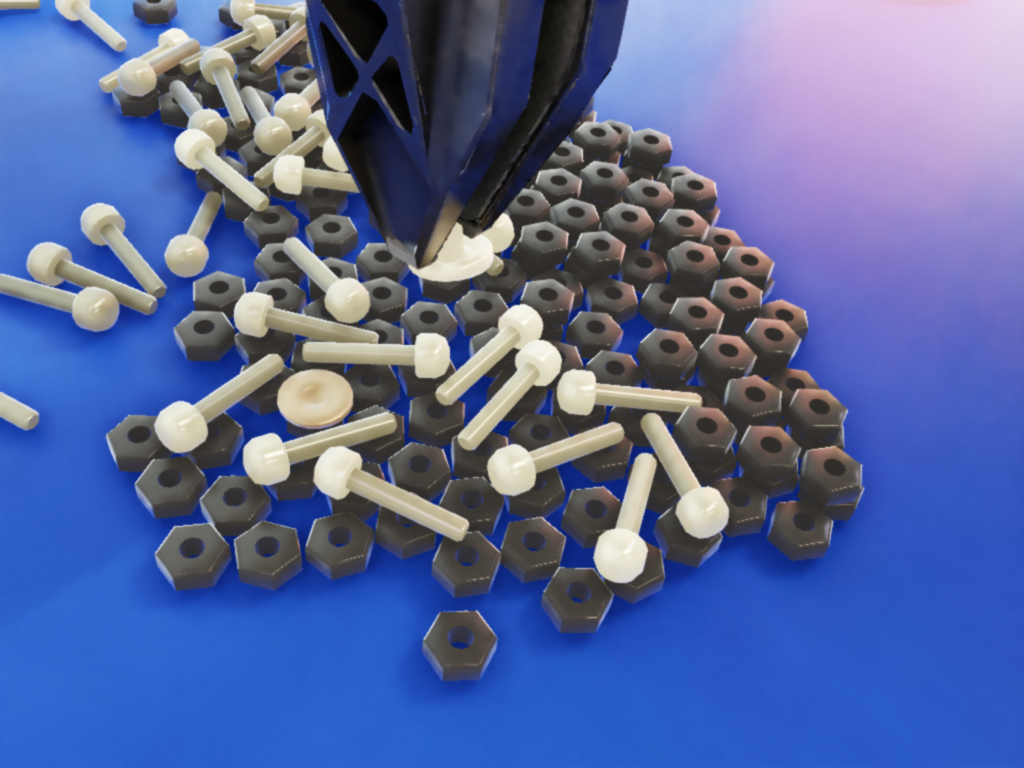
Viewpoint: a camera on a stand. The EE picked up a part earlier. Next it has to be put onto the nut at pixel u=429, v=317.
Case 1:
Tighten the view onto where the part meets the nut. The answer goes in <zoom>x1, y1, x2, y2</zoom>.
<zoom>330, 190, 580, 440</zoom>
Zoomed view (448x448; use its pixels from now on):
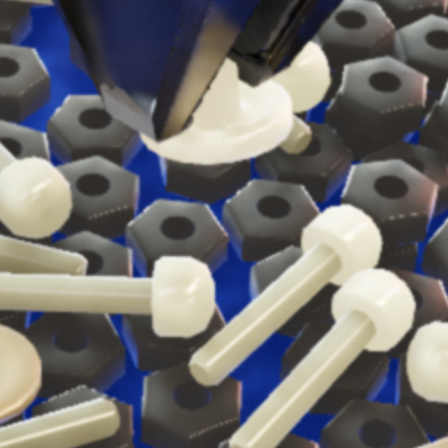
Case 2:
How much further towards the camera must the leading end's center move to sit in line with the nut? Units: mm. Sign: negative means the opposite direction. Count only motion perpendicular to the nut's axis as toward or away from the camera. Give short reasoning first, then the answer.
Leading end at x=216, y=126, nut at x=177, y=228
Gap along the axis ≈ 15.1 mm
Pushed straight on, it lands at x=206, y=269
Its miss has a component of 39.4 px nearer to the camera
Scale that way ≈ 8.35 px/mm
Offset = 39.4 / 8.35 = 4.7 mm
=> -4.7
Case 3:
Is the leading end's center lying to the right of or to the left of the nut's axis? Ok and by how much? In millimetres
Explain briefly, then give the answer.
Leading end at x=216, y=126, nut at x=177, y=228
Gap along the axis ≈ 15.1 mm
Pushed straight on, it lands at x=206, y=269
Its miss has a component of 31.3 px to the right
Scale that way ≈ 12.19 px/mm
Offset = 31.3 / 12.19 = 2.6 mm
=> 2.6 mm right
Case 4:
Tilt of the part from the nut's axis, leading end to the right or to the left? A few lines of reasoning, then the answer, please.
Leading end at x=216, y=126
10 mm back along its center line: x=205, y=4
If it were straight, that would be at x=224, y=18
The difference has a component of 19.5 px to the left
At about 13.89 px/mm, that's 19.5 / 13.89 = 1.4 mm
Its tail end leans asin(1.4 / 10) = 8° that way, so its leading end points to the right
=> right
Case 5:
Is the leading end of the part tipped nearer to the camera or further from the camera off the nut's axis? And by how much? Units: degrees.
11° nearer
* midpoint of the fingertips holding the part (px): x=201, y=74
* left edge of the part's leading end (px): x=140, y=130
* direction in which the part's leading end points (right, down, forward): [0.04, 0.82, 0.57]
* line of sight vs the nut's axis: 47°
